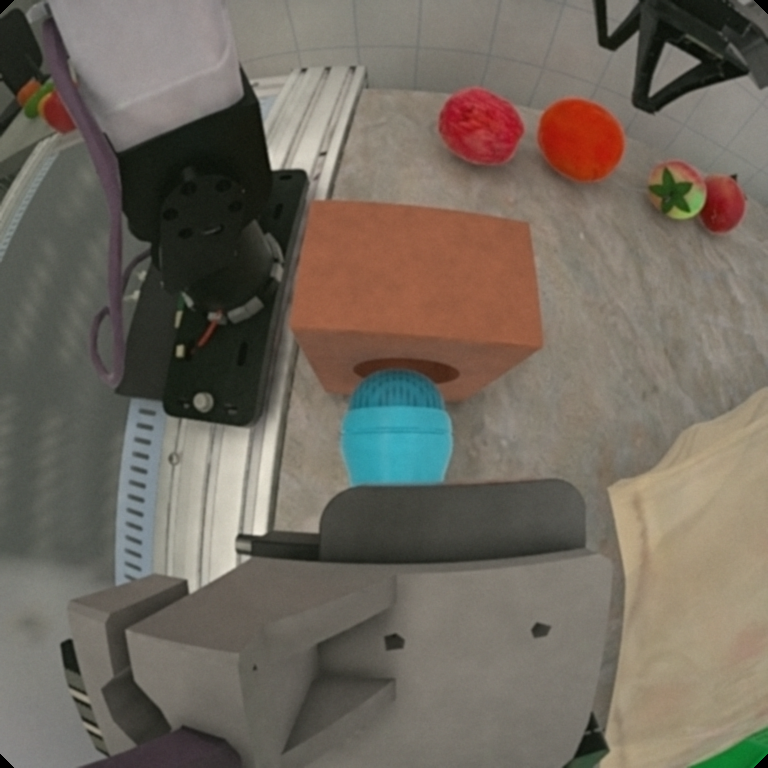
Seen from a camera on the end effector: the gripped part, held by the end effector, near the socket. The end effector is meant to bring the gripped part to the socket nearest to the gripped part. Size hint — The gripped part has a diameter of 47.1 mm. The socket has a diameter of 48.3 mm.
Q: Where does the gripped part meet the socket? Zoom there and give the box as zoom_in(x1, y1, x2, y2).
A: zoom_in(260, 290, 530, 560)
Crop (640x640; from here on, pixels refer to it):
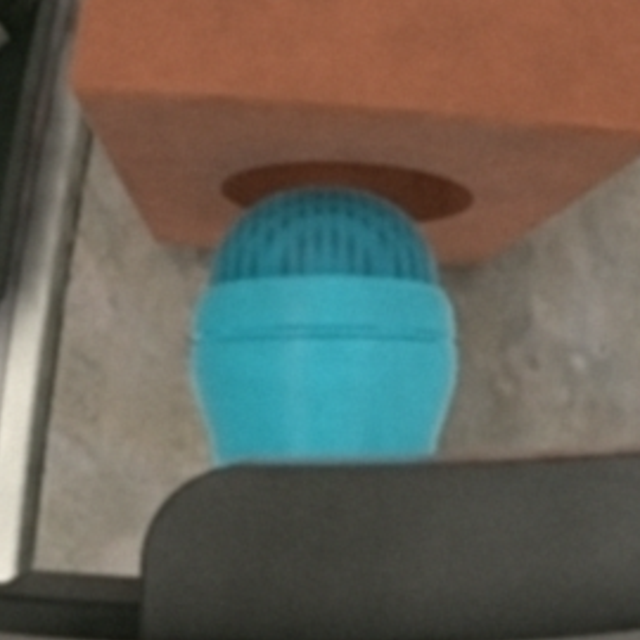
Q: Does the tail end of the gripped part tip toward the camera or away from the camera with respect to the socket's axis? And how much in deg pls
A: 0°
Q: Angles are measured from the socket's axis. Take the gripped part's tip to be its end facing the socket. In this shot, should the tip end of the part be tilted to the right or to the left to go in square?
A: It should be tilted to the right.
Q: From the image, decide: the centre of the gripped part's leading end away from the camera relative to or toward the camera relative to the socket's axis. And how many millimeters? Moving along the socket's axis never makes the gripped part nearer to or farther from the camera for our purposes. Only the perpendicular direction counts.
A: toward, 4 mm
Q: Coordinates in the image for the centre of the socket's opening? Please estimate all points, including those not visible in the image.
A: [346, 198]
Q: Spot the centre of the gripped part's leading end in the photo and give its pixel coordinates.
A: [323, 193]
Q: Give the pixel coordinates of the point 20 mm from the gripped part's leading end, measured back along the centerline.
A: [323, 300]
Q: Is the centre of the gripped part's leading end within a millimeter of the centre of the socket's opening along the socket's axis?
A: yes
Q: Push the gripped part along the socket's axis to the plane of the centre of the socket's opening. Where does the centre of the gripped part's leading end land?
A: [323, 191]
